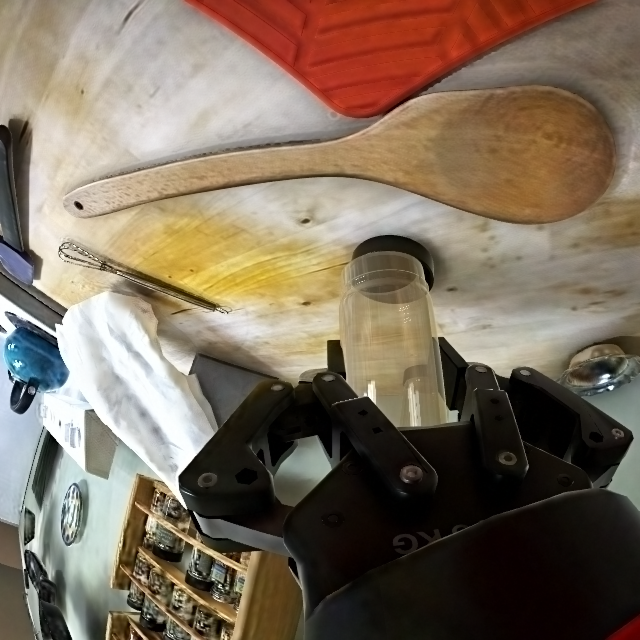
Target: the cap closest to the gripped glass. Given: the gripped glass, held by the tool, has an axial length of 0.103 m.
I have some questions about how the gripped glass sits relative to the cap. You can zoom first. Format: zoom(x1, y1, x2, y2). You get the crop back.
zoom(250, 140, 610, 500)
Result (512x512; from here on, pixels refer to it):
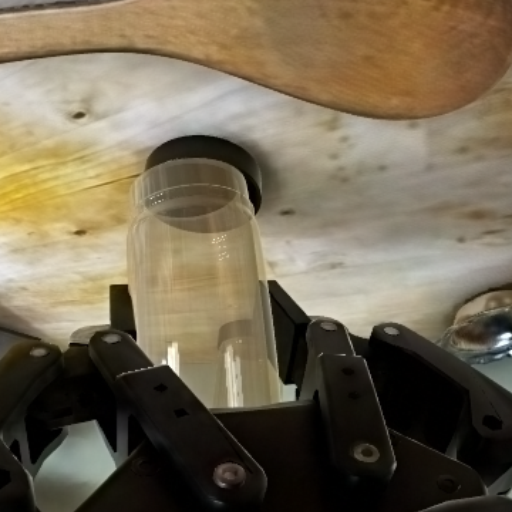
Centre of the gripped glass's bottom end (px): [187, 192]
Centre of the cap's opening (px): [200, 199]
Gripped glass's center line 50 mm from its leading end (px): [200, 321]
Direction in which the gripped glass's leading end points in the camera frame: [-0.01, -0.91, 0.41]
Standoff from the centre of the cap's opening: 6.1 mm
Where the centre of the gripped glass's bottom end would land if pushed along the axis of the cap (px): [189, 180]
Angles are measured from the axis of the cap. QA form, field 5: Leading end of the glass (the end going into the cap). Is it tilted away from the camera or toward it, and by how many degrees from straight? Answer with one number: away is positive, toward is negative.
-7°
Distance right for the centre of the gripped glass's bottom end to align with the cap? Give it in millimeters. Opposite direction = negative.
+5.2
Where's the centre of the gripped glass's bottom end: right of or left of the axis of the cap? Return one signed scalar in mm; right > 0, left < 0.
-5.2
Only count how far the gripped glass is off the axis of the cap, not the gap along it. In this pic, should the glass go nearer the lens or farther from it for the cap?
Farther
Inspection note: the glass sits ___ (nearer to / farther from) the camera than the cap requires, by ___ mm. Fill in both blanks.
Nearer to, 11.0 mm
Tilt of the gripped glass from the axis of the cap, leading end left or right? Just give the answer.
Left
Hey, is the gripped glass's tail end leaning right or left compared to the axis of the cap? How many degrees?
Right, 11°
